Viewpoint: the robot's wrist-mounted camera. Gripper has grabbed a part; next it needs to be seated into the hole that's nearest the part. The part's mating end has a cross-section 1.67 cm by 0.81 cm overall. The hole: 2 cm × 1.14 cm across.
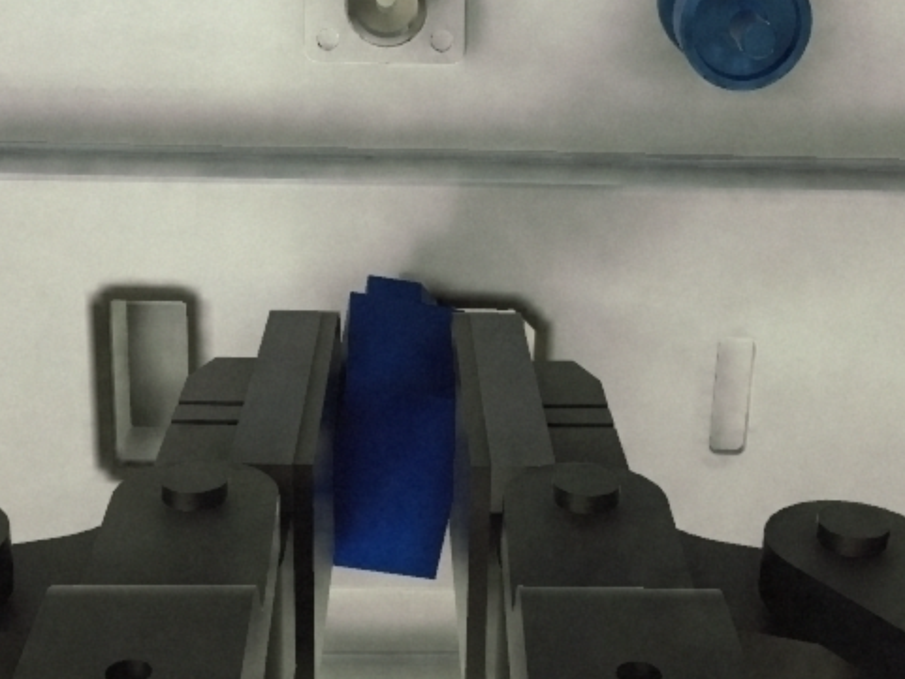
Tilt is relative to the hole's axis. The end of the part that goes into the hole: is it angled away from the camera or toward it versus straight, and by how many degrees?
Toward the camera, 8.7°

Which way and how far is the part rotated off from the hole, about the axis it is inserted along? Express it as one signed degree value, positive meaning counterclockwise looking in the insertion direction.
-9.0°

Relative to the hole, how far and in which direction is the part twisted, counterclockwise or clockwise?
It's twisted 9.0° clockwise.

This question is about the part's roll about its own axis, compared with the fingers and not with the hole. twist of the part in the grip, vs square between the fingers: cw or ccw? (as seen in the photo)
cw

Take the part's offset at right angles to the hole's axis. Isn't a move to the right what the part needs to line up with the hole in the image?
Yes

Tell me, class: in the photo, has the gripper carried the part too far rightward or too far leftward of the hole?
It has carried it too far leftward.

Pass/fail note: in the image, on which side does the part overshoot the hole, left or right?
Left

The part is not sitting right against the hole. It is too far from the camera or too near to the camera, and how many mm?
Too near to the camera, by 8 mm.

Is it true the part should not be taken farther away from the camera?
No

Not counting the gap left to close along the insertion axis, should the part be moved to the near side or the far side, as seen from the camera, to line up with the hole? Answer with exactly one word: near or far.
far
